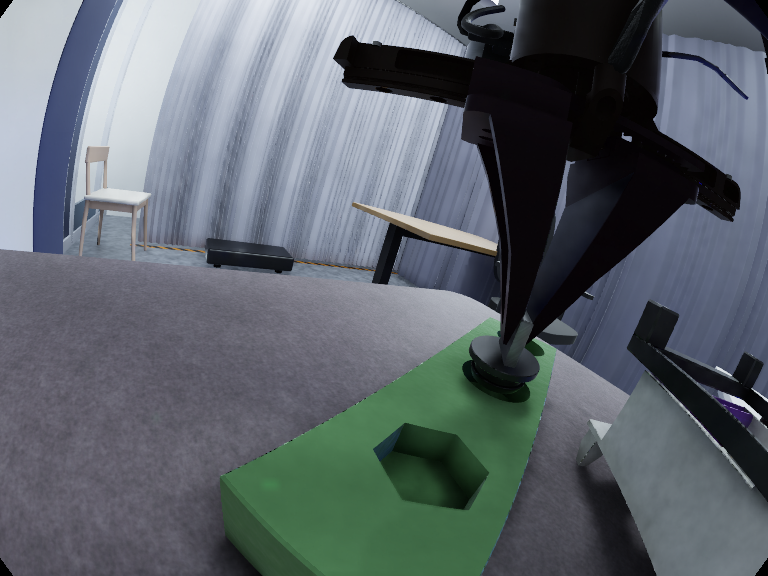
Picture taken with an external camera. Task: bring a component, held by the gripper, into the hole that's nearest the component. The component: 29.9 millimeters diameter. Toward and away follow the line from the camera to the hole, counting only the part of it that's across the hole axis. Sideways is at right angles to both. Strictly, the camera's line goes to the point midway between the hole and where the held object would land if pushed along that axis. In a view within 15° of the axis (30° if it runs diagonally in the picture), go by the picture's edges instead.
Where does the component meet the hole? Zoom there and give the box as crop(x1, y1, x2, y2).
crop(430, 290, 570, 430)
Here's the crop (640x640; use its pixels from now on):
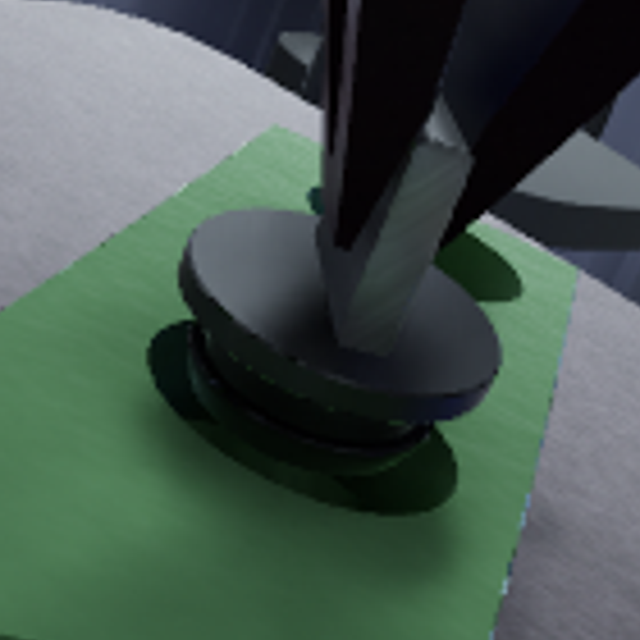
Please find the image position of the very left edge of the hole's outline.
[154, 335]
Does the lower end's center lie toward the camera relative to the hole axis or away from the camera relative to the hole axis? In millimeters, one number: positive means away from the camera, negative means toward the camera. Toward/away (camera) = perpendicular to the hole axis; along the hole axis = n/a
-2
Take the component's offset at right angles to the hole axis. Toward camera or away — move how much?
2 mm away from the camera.
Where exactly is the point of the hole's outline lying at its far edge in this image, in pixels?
[334, 351]
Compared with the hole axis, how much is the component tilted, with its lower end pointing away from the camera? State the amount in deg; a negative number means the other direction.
5
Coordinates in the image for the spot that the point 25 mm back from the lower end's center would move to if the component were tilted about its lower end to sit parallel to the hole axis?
[415, 158]
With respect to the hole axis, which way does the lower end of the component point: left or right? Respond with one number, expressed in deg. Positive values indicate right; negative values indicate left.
2
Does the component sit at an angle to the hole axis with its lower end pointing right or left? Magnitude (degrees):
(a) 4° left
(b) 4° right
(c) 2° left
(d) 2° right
d
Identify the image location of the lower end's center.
[298, 404]
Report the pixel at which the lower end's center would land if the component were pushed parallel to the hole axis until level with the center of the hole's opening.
[292, 415]
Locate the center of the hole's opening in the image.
[305, 409]
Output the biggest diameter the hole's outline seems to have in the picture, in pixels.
340 px
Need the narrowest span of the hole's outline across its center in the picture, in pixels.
144 px
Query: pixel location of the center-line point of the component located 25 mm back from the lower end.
[403, 162]
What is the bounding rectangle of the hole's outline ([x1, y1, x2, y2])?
[147, 318, 458, 514]
